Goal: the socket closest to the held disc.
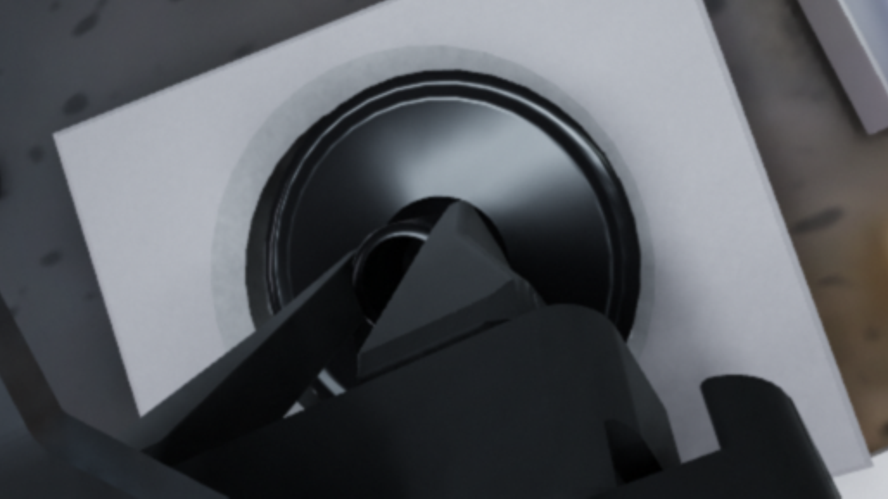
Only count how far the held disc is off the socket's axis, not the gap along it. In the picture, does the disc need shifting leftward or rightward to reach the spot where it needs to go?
It needs shifting leftward.
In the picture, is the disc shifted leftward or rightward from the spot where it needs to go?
It's shifted rightward.
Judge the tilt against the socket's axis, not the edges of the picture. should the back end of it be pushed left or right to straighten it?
right
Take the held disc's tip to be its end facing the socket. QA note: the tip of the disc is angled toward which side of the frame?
Right
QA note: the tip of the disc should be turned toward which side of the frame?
Left
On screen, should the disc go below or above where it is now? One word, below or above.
below
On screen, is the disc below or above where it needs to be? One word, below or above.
above
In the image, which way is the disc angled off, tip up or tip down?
Tip up
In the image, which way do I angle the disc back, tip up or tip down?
Tip down
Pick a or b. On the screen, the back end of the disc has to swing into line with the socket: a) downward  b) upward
b
